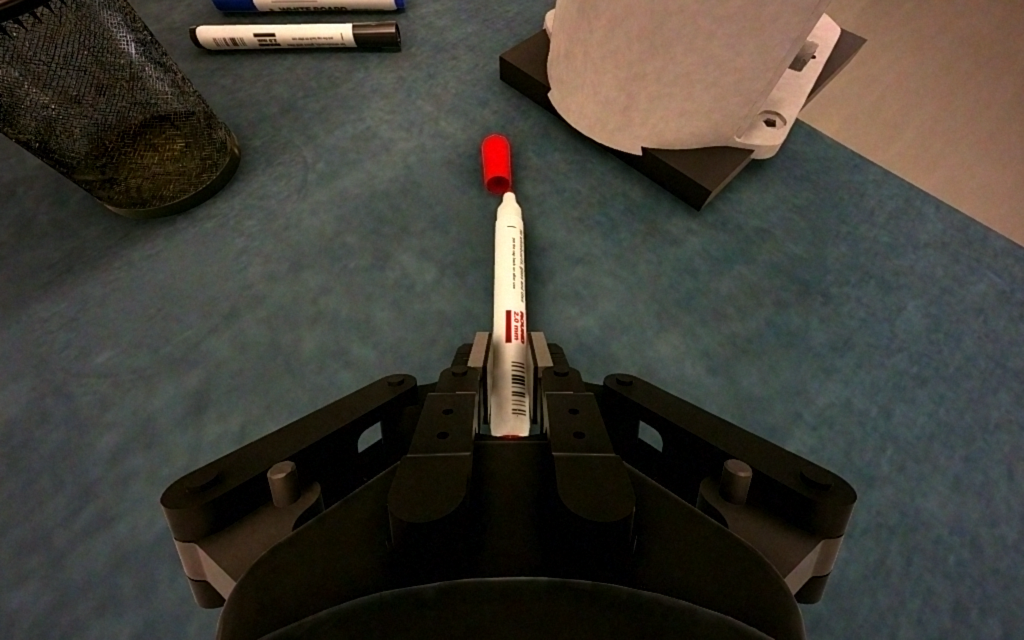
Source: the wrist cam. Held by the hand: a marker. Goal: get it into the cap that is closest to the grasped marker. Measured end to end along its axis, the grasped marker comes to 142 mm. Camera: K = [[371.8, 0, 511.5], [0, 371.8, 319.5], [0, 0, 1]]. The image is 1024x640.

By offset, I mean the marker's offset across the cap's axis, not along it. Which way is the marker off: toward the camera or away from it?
Toward the camera, 7.6 mm.
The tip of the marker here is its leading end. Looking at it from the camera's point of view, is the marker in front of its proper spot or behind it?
front
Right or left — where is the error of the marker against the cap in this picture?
Right
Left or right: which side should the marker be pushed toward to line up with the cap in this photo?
left
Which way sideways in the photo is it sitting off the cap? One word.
right
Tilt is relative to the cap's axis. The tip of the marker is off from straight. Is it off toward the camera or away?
away
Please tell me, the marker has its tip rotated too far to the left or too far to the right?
Too far to the right.
